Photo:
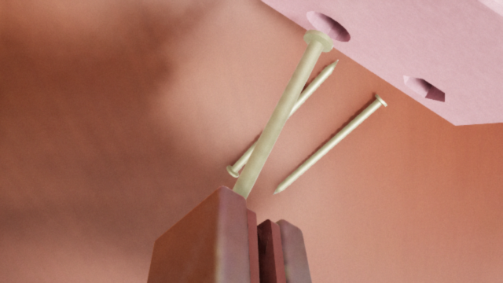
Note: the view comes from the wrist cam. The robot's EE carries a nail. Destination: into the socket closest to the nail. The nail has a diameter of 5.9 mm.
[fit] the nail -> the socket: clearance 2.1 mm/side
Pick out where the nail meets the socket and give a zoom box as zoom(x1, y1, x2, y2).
zoom(200, 0, 400, 200)
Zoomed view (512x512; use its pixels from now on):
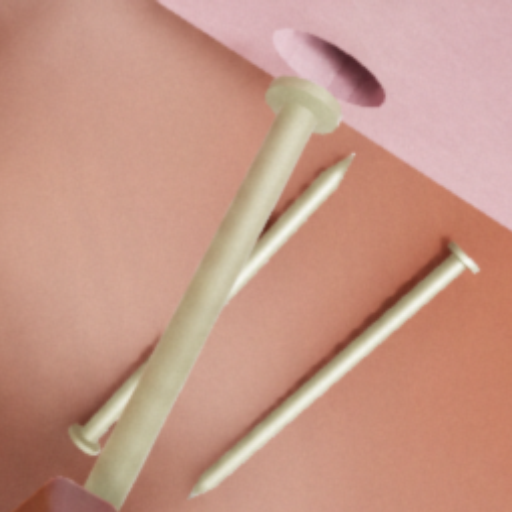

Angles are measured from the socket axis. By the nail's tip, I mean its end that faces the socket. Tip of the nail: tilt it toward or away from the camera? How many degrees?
Toward, 10°

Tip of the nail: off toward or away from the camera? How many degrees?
Away, 10°

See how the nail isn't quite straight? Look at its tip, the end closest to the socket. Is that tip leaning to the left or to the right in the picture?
Left

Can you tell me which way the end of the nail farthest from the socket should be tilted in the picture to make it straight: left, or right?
Left

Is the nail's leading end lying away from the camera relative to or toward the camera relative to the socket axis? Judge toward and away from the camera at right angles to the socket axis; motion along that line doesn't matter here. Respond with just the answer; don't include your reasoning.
toward
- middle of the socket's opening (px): (328, 69)
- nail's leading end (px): (306, 100)
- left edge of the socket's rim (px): (272, 34)
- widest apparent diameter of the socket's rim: 131 px
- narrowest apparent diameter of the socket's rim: 45 px
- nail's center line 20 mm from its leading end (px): (188, 329)
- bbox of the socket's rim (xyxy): [272, 28, 386, 107]
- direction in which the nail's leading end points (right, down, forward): [0.46, -0.87, 0.20]
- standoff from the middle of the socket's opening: 4 mm
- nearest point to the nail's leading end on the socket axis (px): (304, 108)
